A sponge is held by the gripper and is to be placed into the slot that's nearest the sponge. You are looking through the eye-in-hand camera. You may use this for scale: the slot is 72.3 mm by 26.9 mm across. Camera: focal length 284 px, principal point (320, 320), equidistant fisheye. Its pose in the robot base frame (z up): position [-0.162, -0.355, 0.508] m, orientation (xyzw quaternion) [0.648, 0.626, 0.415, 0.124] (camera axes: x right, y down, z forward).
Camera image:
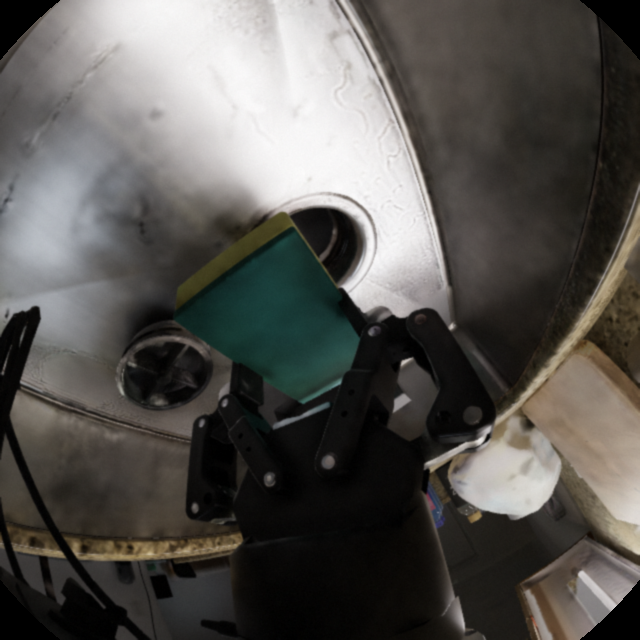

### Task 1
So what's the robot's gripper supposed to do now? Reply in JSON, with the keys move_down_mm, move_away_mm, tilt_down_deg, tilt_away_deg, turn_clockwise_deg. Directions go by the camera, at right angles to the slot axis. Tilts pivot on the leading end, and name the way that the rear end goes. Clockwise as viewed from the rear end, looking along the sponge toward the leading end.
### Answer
{"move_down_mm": 31.6, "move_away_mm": 11.1, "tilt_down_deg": 5, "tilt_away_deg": -2, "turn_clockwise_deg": -4}
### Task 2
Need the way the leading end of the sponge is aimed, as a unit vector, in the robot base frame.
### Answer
[0.82, 0.57, 0.07]
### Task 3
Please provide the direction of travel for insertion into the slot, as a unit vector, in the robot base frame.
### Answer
[0.78, 0.63, 0.00]
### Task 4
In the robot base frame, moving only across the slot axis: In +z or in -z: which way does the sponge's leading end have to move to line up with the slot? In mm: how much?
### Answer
7.3 mm +z
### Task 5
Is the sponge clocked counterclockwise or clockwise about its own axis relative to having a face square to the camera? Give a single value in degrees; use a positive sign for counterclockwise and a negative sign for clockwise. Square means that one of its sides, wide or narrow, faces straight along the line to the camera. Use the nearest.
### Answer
-19
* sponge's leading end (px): (336, 370)
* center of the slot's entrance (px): (311, 401)
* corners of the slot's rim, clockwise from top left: (273, 409), (340, 364), (355, 390), (283, 436)
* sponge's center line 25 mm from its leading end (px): (322, 356)
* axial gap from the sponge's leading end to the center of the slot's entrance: 6.4 mm
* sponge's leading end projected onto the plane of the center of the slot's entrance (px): (340, 372)
